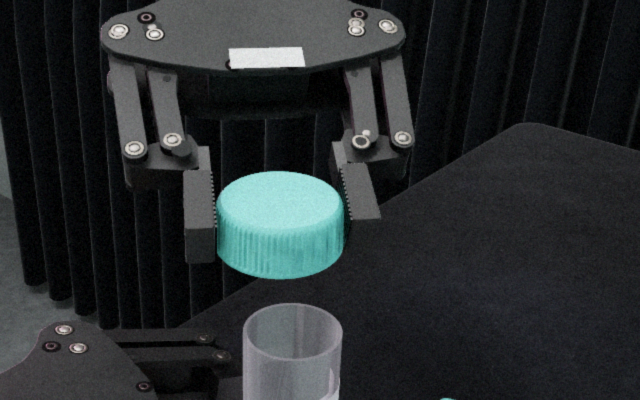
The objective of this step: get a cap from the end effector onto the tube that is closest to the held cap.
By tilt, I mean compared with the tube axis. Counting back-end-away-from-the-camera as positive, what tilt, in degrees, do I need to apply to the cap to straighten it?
3 degrees
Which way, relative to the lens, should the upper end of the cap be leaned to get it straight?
Away from the lens
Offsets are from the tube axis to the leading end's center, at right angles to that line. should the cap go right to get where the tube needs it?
yes
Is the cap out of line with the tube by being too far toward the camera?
No
